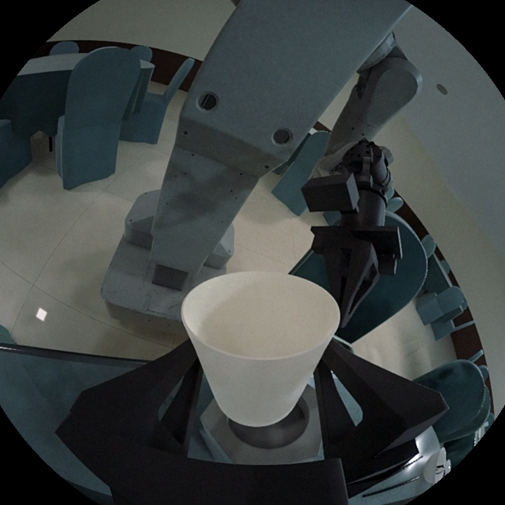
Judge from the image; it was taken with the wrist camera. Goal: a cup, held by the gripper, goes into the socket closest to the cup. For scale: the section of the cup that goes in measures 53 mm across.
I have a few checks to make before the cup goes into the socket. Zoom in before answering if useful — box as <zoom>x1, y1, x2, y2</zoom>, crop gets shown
<zoom>130, 265, 370, 505</zoom>
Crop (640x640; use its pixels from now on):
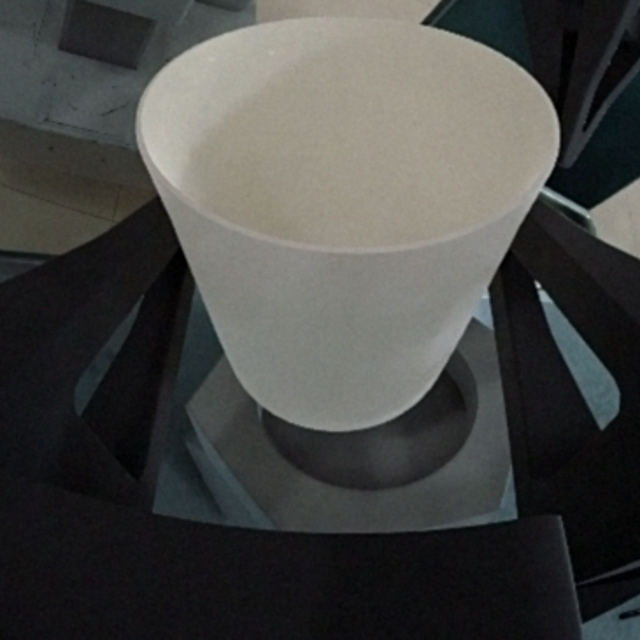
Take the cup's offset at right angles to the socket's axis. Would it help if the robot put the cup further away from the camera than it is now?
No
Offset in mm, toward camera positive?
-1.0 mm
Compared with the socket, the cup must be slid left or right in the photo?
Right
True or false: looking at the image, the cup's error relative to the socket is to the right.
False
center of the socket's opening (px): [368, 394]
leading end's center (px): [336, 344]
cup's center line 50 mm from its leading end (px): [344, 198]
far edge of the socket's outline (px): [374, 312]
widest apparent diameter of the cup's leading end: 207 px
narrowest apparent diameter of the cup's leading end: 161 px
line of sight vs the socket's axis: 27°
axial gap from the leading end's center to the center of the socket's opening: 24.1 mm
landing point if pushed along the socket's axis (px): [334, 388]
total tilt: 0°
